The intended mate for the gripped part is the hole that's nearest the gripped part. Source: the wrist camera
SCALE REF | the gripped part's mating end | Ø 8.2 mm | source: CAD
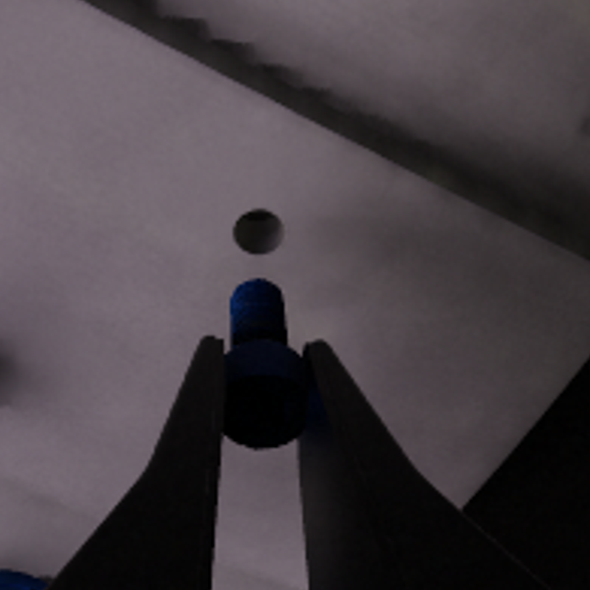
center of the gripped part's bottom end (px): (256, 299)
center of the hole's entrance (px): (259, 233)
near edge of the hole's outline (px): (258, 210)
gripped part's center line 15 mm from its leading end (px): (259, 354)
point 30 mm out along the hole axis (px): (261, 323)
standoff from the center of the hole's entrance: 28.2 mm
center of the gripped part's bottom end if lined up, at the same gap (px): (261, 317)
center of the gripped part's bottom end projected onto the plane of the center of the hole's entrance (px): (255, 216)
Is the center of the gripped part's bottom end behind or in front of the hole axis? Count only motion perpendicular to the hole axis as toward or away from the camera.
in front
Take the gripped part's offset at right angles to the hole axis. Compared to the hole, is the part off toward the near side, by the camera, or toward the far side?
Toward the near side, 3.4 mm.
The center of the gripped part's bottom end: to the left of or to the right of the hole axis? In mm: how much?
left, 0.7 mm
